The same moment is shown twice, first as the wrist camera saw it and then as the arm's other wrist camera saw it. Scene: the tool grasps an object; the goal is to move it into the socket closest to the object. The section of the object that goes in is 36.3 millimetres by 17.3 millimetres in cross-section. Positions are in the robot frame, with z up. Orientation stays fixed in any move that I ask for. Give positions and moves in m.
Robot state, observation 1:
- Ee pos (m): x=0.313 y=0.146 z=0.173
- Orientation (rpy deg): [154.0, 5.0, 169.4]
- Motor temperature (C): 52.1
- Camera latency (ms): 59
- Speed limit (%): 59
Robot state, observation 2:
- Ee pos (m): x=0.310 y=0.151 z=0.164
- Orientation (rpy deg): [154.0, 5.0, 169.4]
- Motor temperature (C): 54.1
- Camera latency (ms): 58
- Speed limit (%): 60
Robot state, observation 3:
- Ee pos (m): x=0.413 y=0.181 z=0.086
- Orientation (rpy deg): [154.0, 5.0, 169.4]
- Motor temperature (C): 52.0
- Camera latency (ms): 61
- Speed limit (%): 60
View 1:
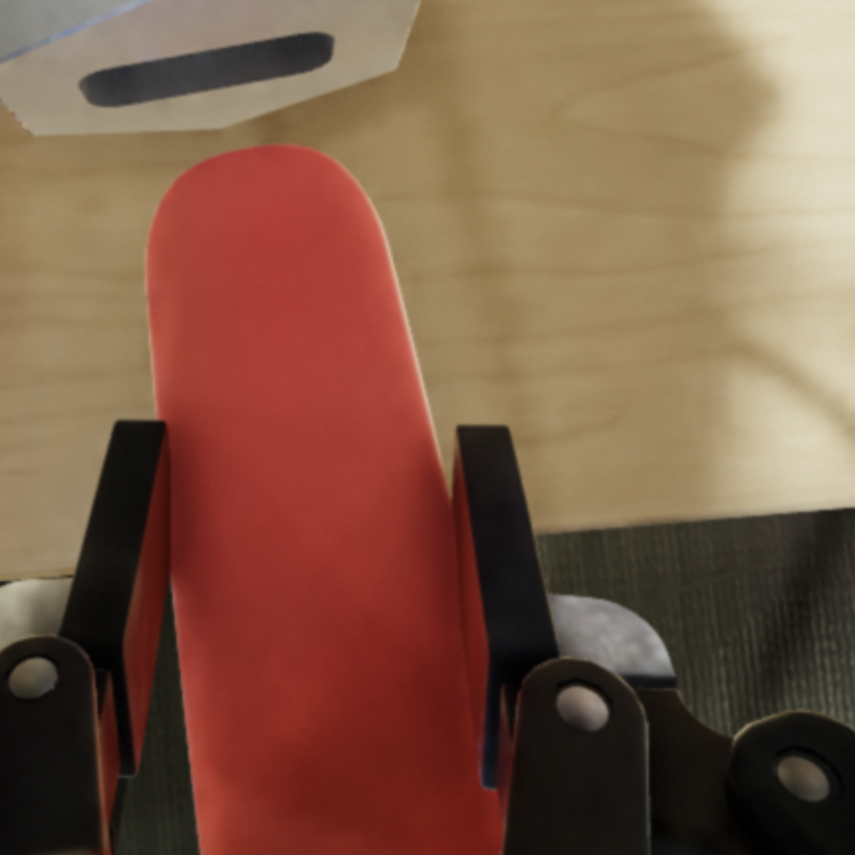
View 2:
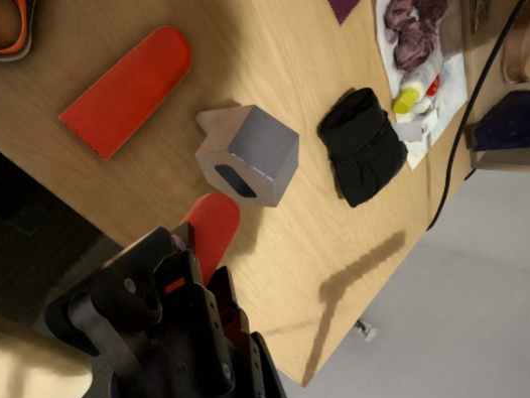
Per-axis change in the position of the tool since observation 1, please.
x=0.100 y=0.035 z=-0.087

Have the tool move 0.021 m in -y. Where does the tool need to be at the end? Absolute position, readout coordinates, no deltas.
x=0.413 y=0.160 z=0.086

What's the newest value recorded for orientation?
[154.0, 5.0, 169.4]
